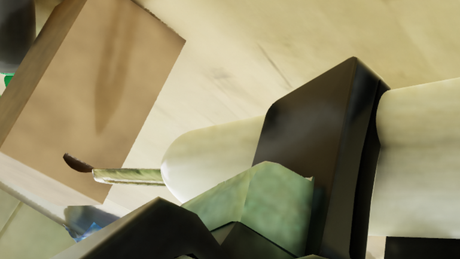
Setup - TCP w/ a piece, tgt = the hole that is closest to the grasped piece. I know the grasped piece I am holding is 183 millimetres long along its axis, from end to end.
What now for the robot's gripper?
Shift the piece 5.7 mm up in the image and 2.4 mm toward the camera. Then guide it straight in.
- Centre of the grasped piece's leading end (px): [96, 180]
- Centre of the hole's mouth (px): [77, 164]
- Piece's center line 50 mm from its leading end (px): [166, 175]
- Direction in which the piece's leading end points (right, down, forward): [-0.66, 0.03, 0.75]
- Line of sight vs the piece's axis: 21 deg
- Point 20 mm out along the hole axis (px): [100, 161]
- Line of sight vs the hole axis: 20 deg
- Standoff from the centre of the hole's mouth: 8.4 mm
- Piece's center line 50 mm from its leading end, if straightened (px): [167, 173]
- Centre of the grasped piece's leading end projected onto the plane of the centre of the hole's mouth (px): [87, 181]
